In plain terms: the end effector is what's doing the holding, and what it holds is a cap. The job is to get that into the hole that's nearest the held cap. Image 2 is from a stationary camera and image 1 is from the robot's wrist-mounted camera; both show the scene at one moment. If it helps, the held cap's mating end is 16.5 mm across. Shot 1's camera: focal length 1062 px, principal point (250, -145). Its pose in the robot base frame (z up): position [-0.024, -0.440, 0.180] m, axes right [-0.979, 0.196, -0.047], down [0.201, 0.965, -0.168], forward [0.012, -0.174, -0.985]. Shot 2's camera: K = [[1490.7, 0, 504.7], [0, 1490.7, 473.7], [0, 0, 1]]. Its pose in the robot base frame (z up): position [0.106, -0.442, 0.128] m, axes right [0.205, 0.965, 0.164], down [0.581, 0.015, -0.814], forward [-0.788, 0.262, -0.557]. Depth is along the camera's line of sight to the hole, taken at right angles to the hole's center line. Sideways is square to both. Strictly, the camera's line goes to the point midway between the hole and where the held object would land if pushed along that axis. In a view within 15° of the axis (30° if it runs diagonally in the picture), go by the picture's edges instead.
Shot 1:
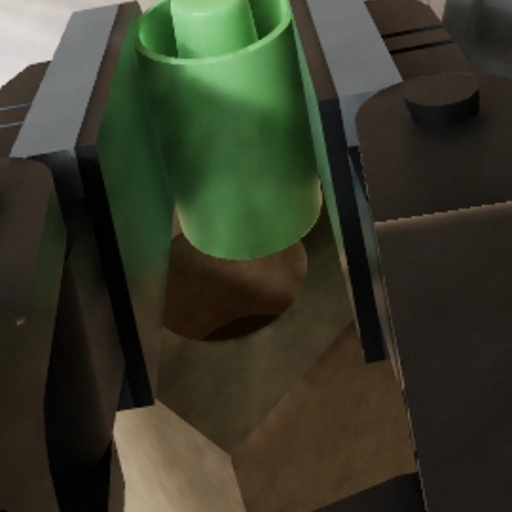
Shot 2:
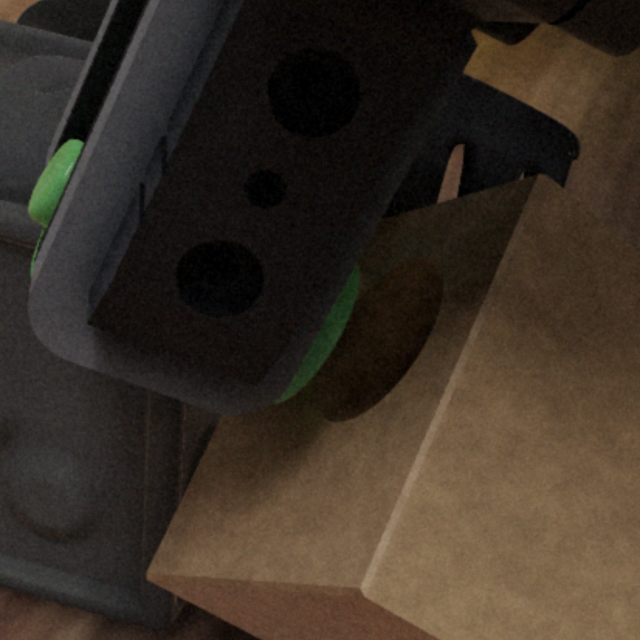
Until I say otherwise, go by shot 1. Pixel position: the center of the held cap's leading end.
(251, 209)
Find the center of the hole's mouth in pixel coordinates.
(226, 272)
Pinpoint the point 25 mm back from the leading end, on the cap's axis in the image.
(210, 9)
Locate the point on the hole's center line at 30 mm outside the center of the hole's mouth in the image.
(164, 42)
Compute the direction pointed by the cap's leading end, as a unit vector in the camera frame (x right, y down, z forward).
[0.17, 0.92, 0.34]
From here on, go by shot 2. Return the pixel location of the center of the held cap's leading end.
(310, 330)
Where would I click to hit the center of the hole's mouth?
(377, 338)
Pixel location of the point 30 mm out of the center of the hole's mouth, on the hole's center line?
(99, 146)
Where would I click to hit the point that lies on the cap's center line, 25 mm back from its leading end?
(69, 187)
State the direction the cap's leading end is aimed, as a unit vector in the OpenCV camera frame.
[0.76, 0.44, 0.48]
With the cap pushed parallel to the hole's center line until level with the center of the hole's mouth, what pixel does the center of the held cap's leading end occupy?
(341, 351)
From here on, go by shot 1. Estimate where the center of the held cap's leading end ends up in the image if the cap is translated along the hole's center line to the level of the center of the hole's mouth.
(257, 235)
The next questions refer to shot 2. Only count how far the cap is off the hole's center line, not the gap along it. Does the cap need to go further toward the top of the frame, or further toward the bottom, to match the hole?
Further toward the top
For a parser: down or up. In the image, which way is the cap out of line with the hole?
down
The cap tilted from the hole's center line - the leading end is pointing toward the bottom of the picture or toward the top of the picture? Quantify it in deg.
Up, 3.4°
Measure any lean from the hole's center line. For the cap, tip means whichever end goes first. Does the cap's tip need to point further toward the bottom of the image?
Yes
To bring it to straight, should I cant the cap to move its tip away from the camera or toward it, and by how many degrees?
Tip away from the camera, 3.0°
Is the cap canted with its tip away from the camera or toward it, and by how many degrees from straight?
Tip toward the camera, 3.0°
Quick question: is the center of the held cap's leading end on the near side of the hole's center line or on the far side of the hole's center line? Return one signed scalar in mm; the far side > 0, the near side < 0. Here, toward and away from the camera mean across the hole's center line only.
5
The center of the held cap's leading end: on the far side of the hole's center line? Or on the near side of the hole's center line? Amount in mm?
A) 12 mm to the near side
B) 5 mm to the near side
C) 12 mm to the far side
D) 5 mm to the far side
D
